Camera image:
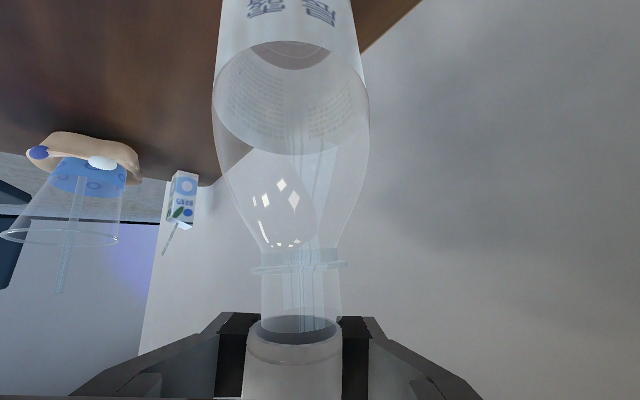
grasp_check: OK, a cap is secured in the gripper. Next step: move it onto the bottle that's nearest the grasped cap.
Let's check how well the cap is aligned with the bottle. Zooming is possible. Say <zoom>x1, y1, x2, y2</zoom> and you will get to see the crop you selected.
<zoom>220, 220, 400, 400</zoom>
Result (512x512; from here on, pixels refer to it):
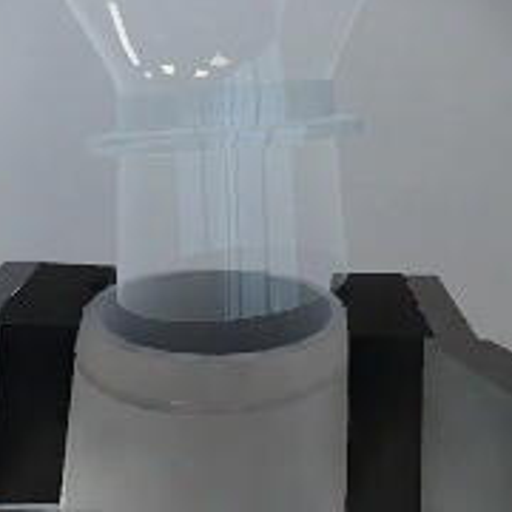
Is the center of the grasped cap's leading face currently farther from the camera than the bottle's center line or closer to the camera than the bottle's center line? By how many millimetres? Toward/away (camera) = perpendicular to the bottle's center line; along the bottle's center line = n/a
Unclear from this view: somewhere between 14 mm closer and 7 mm farther. A closer look or another angle would help.
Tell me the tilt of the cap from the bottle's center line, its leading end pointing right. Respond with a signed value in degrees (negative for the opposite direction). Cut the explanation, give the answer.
6
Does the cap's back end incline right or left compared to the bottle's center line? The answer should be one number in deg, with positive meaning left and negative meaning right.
6
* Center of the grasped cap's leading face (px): (217, 304)
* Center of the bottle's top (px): (229, 143)
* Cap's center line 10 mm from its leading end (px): (211, 404)
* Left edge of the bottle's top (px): (91, 155)
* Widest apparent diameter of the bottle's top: 277 px
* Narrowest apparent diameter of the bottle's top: 19 px
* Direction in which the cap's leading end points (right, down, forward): [0.03, -0.96, 0.29]
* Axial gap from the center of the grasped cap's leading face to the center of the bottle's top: 18 mm
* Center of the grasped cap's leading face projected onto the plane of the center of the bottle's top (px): (212, 142)
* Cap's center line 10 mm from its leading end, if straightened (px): (221, 403)
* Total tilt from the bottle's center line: 6°
